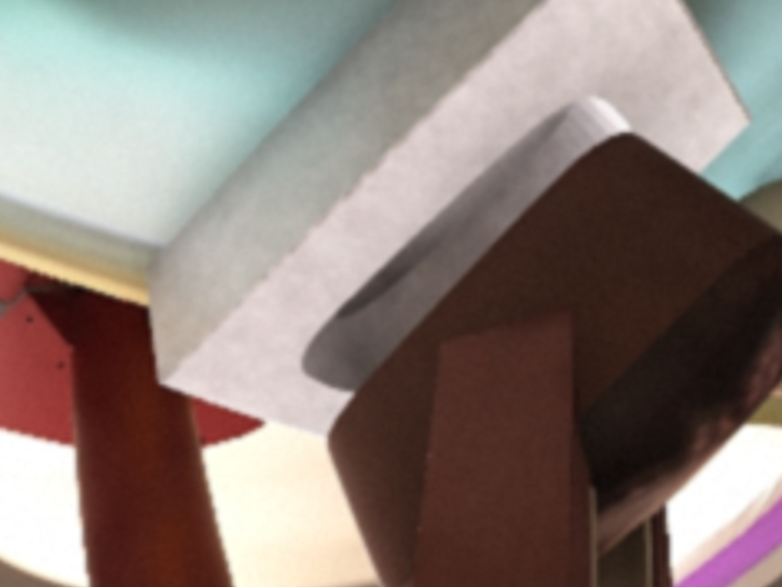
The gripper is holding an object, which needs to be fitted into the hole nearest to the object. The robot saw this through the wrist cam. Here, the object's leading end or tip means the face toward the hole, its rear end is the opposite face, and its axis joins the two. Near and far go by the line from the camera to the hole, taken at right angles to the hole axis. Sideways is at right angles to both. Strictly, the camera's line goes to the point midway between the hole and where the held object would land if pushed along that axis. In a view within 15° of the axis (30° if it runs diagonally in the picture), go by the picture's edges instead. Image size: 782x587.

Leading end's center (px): [503, 322]
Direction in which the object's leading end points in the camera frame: [-0.41, -0.38, 0.83]
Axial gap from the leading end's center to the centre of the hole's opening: 18.4 mm
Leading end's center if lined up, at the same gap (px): [507, 329]
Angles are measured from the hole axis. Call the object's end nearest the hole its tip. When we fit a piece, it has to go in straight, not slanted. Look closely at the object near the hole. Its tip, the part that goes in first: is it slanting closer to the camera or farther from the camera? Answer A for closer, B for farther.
B
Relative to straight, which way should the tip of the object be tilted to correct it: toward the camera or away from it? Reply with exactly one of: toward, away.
toward
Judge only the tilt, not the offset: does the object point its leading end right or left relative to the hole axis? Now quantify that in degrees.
Left, 4°
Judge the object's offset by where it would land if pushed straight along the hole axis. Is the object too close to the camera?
Yes.
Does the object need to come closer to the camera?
No.
